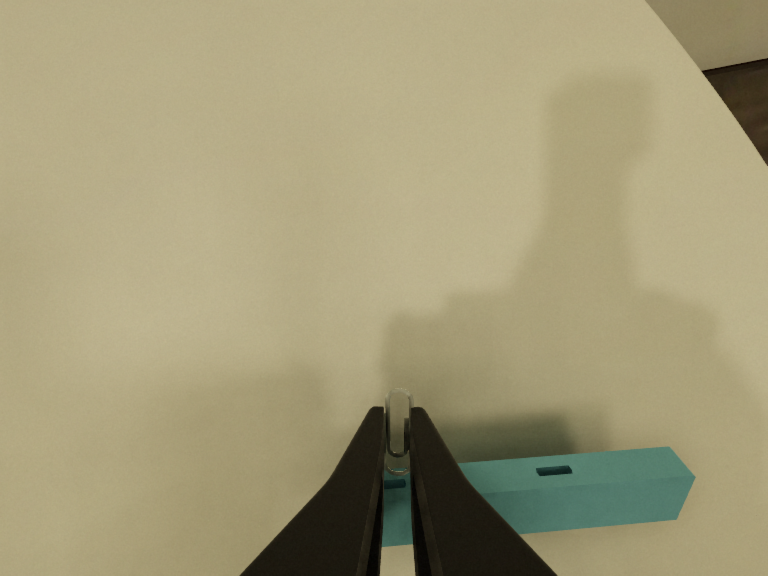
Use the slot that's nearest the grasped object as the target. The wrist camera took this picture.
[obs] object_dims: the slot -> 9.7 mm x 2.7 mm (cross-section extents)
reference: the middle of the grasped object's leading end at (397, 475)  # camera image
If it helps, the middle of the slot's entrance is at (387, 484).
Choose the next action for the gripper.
Twist the grasped object 11° counterclockwise, as seen from its tail end. Move the grasped object 2.6 mm left and 2.2 mm toward the camera. Then push it straight in.
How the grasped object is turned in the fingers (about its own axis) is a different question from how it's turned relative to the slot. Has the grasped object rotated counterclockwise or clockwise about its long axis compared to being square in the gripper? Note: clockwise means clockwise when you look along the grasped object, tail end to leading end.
clockwise
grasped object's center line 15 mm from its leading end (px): (397, 433)
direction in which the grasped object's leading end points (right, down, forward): [0.01, 0.89, 0.45]
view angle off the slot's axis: 39°
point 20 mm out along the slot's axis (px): (386, 427)
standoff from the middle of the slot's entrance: 0.8 mm
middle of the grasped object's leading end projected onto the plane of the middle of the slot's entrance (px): (397, 477)
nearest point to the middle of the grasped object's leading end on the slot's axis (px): (387, 482)
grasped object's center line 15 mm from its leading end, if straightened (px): (397, 433)
